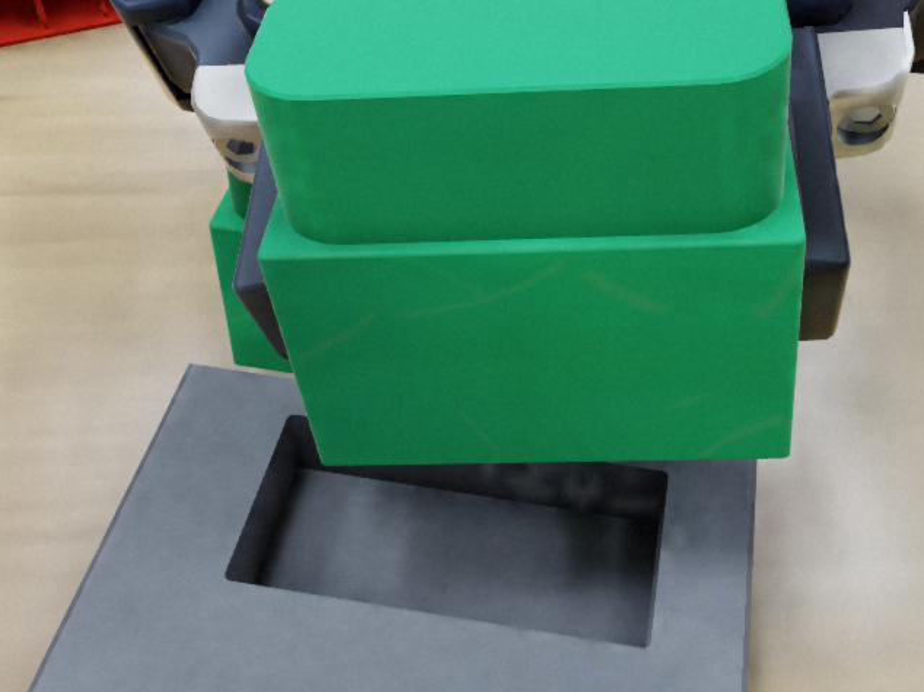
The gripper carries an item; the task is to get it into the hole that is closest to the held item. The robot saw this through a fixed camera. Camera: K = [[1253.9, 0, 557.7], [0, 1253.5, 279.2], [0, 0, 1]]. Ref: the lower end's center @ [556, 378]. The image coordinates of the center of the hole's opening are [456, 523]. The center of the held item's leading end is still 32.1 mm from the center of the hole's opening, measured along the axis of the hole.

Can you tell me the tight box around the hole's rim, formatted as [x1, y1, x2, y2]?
[222, 413, 668, 649]

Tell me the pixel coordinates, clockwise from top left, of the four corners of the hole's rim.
[288, 413], [668, 471], [650, 649], [222, 579]

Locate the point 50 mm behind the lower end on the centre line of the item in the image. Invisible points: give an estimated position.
[523, 81]

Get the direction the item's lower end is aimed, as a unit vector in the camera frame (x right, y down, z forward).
[0.08, 0.74, 0.67]

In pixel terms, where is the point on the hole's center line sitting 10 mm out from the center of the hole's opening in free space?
[456, 484]

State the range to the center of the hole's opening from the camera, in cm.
20.3 cm

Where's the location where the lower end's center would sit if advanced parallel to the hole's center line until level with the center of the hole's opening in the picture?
[545, 511]

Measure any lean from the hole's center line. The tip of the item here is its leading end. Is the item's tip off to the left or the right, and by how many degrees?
The right, 8°

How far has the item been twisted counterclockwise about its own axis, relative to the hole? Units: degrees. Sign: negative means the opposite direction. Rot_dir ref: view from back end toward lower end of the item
6

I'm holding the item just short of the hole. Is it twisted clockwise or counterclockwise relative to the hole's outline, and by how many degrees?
Counterclockwise, 6 degrees.

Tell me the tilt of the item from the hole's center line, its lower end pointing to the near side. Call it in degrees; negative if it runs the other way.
2

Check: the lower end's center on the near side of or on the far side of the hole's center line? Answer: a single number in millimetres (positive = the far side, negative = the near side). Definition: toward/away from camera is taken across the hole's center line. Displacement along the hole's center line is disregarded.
2.8

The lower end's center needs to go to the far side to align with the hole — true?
no

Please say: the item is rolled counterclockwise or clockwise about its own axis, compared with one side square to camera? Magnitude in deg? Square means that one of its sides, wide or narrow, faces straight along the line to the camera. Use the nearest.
clockwise, 7 degrees

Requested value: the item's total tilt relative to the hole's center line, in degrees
8 degrees
